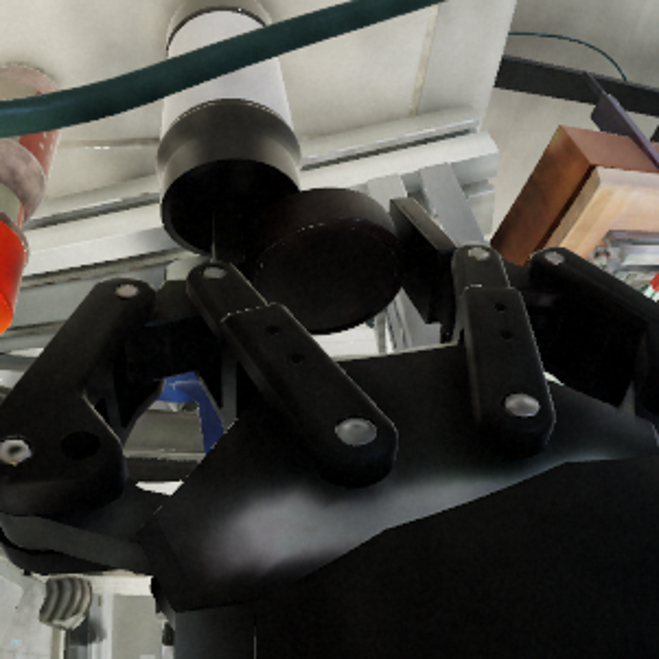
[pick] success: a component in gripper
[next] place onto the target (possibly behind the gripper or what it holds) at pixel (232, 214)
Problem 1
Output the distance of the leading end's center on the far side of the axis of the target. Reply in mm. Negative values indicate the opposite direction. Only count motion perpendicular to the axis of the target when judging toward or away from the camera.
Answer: 13
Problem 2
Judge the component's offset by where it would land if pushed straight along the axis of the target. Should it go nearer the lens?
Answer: Yes
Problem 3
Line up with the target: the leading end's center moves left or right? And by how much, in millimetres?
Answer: 23 mm left
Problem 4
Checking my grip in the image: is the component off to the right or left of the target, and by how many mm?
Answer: Right, 23 mm
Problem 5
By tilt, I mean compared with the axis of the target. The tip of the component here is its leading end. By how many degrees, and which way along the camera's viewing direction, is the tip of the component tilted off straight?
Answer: 7° away from the camera
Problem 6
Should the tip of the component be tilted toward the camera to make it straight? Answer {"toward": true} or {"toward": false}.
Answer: {"toward": true}
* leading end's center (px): (319, 250)
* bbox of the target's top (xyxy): [160, 159, 304, 260]
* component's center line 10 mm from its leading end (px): (324, 274)
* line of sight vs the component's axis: 43°
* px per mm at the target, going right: 3.6
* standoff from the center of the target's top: 6 mm
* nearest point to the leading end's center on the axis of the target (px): (233, 230)
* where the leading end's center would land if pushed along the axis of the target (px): (315, 234)
